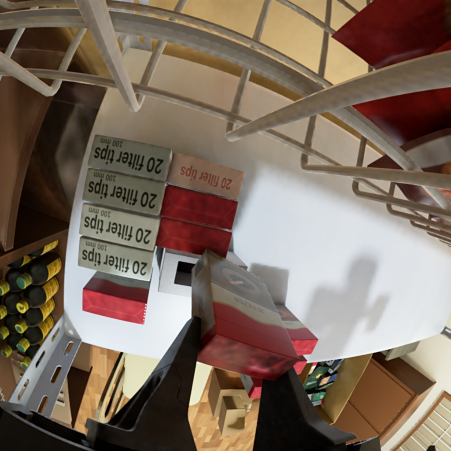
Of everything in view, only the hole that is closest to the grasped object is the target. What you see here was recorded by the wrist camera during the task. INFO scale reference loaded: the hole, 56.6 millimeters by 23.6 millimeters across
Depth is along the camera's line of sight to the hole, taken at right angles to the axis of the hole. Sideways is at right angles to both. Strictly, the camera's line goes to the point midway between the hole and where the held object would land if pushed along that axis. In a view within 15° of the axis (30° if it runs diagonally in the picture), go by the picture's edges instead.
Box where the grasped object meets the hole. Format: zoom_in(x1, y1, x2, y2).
zoom_in(130, 180, 350, 400)
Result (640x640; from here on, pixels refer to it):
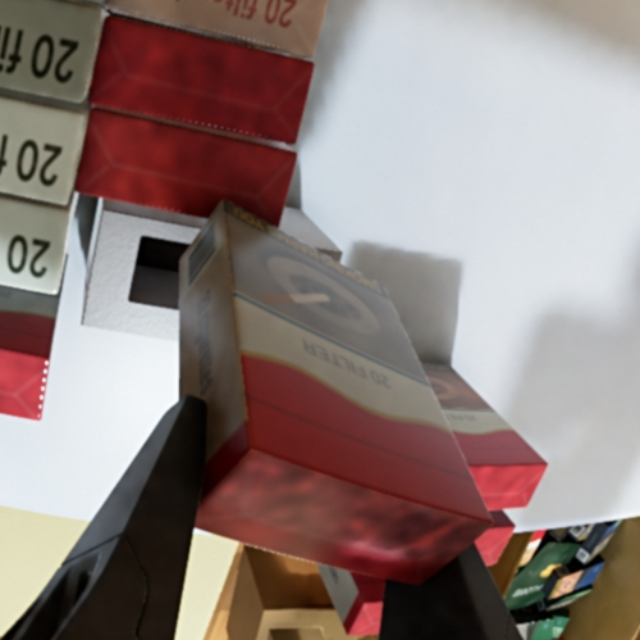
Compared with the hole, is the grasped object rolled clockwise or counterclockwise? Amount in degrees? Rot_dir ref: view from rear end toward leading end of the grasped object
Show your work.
Across its leading end, its midline runs from (262, 303) to (308, 244)
Matched to the hole, that would run from (274, 306) to (296, 240)
So it's rolled about 18° clockwise
So: Clockwise, 18°
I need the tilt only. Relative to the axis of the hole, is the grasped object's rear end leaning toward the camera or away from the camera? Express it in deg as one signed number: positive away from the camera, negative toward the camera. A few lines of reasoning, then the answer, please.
If it were straight, the grasped object would be seen about 26° from end-on
It's seen about 33° from end-on
Its rear end leans 33 - 26 = 7° away from the camera, so its leading end points toward the camera
So: 7
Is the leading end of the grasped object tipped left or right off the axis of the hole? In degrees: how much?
Right, 10°
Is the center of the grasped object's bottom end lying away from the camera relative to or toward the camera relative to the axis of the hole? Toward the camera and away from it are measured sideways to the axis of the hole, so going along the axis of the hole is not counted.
Toward
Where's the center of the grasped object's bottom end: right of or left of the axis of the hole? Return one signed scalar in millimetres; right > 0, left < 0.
19.0
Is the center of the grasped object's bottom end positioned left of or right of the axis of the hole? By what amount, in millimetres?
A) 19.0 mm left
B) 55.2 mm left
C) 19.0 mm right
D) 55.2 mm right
C
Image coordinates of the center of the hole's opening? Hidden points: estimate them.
(218, 283)
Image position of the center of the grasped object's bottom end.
(285, 274)
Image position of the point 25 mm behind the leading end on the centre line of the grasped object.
(298, 327)
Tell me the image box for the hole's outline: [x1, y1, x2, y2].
[127, 234, 308, 326]
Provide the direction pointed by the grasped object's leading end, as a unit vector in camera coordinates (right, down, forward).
[-0.12, -0.34, 0.93]
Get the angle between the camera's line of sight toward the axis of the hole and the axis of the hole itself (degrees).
24°
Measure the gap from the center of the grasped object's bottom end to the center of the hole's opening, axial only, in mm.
33.1 mm
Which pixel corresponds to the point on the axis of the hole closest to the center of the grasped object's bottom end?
(236, 327)
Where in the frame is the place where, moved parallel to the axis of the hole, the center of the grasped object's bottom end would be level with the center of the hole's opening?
(260, 237)
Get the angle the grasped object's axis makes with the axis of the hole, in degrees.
12°
